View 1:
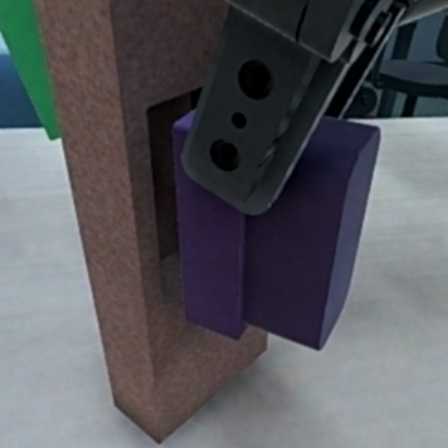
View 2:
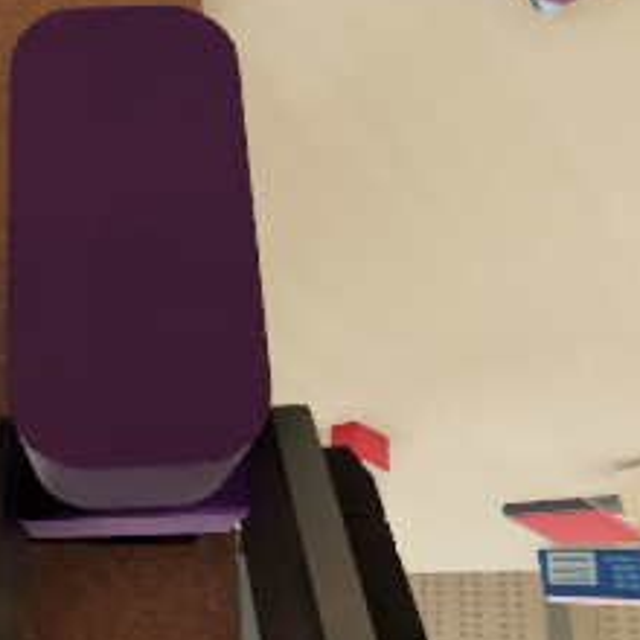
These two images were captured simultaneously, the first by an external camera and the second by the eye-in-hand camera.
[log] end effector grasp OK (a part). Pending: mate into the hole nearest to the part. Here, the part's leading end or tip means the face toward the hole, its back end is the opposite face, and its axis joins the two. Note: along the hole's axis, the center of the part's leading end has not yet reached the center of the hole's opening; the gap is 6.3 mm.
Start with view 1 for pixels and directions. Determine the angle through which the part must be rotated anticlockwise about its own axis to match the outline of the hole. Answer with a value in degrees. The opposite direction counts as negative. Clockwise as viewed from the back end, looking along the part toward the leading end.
-1
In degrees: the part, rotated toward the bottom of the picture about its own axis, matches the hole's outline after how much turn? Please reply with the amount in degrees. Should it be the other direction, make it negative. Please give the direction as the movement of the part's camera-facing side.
-1
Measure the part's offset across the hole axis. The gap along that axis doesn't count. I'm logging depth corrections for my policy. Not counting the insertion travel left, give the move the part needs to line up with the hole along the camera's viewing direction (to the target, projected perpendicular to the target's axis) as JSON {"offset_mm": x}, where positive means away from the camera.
{"offset_mm": 1.8}
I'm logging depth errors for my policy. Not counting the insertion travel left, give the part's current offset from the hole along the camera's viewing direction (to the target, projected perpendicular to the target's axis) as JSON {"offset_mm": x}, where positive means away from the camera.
{"offset_mm": -1.8}
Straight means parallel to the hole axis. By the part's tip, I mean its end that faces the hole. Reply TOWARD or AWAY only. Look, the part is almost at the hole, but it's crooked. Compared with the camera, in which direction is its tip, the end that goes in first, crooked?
TOWARD
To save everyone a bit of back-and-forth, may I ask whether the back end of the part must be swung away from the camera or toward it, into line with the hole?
Toward
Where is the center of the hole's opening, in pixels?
(197, 198)
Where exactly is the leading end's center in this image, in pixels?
(208, 208)
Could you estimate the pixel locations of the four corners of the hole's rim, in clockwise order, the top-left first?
(145, 107), (237, 73), (232, 259), (163, 306)
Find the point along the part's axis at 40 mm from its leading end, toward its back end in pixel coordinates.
(346, 248)
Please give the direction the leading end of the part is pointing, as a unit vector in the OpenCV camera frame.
[-0.88, -0.30, 0.38]
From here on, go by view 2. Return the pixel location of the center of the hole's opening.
(102, 366)
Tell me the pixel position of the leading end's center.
(124, 354)
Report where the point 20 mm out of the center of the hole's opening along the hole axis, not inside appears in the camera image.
(133, 318)
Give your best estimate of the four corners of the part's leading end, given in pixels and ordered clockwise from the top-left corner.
(30, 199), (204, 195), (231, 532), (30, 538)
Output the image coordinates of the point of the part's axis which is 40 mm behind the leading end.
(131, 214)
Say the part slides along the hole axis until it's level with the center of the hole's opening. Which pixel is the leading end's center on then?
(114, 368)
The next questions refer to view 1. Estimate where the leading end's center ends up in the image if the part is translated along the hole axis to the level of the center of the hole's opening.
(192, 201)
